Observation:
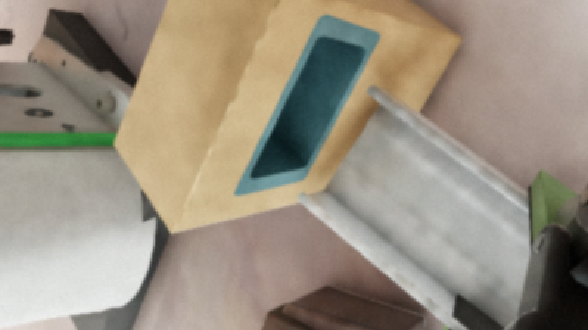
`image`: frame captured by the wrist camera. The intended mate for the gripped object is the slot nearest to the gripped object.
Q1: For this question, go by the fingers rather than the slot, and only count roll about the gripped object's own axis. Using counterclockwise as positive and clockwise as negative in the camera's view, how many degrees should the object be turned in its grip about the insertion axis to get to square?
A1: +11°
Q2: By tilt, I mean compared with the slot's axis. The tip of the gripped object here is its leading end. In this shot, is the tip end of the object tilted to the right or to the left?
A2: It's tilted to the left.
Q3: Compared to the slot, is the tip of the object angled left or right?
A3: Left.
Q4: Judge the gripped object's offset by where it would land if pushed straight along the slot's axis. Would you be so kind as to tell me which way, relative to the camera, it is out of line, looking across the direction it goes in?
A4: Away from the camera
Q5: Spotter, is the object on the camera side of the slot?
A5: No
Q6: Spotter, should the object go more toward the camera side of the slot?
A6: Yes
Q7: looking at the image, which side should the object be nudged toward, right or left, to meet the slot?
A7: left
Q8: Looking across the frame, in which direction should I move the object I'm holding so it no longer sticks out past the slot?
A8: To the left.
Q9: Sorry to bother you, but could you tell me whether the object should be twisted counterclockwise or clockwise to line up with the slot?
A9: Counterclockwise
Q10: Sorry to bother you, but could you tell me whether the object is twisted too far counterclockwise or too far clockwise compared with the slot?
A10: Clockwise
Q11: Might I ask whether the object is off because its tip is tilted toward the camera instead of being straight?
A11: Yes
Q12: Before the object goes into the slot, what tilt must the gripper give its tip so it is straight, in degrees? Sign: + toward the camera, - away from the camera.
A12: -10°
